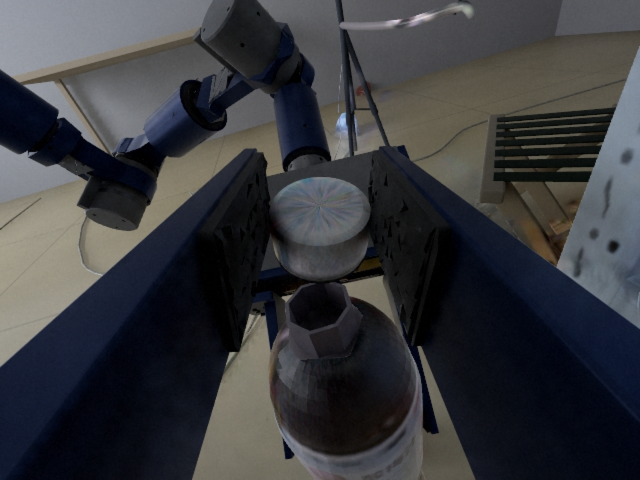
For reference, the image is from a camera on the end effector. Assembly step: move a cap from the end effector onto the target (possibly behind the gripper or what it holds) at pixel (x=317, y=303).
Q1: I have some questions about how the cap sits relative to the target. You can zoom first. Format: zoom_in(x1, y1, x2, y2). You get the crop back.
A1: zoom_in(220, 150, 420, 350)
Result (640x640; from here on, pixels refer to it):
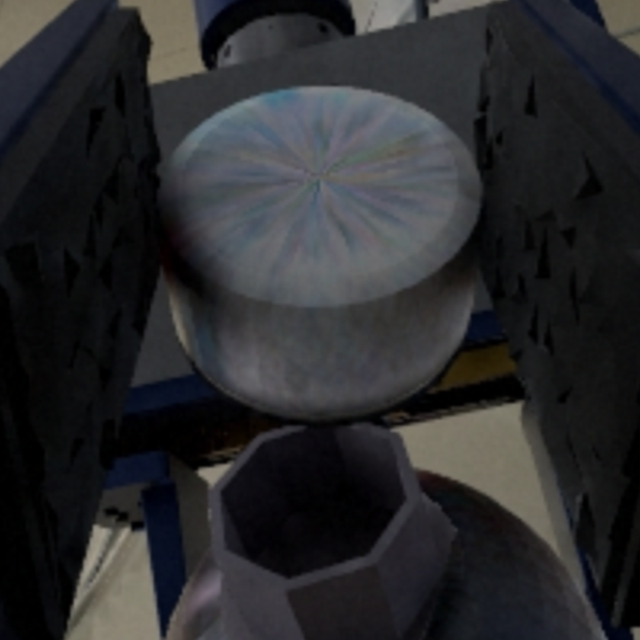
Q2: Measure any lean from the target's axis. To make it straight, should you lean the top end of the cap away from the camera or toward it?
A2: away
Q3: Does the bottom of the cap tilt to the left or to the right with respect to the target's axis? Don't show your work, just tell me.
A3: Left
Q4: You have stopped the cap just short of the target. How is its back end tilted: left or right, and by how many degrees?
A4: Right, 8°
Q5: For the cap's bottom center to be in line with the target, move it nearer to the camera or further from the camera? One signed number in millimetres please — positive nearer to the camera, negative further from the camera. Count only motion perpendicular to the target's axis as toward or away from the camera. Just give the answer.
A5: 5.3
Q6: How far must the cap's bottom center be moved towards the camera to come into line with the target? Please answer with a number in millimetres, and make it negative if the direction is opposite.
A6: 5.3
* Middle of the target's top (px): x=310, y=492
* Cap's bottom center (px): x=322, y=303
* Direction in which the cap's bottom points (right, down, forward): [0.03, 0.66, 0.75]
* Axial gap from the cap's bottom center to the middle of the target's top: 22.1 mm
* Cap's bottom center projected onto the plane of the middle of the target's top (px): x=361, y=442
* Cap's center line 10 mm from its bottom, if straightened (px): x=300, y=227
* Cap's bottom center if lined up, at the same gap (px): x=262, y=352
